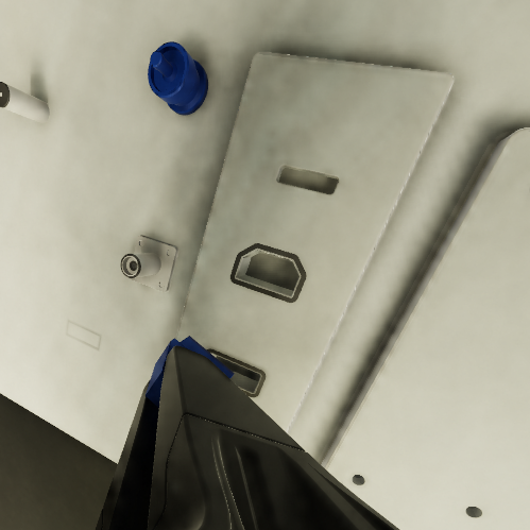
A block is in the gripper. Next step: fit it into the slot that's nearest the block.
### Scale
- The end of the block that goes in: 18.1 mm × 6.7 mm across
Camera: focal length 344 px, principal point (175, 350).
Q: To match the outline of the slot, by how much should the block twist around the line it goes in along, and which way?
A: Anticlockwise, 18°.
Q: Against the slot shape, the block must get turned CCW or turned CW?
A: CCW
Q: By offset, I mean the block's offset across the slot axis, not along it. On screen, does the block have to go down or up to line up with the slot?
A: Down
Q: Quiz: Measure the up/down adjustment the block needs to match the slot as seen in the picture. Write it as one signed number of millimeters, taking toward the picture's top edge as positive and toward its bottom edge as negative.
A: -8.9 mm
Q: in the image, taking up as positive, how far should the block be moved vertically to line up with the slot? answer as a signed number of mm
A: -8.9 mm
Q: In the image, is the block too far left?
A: Yes
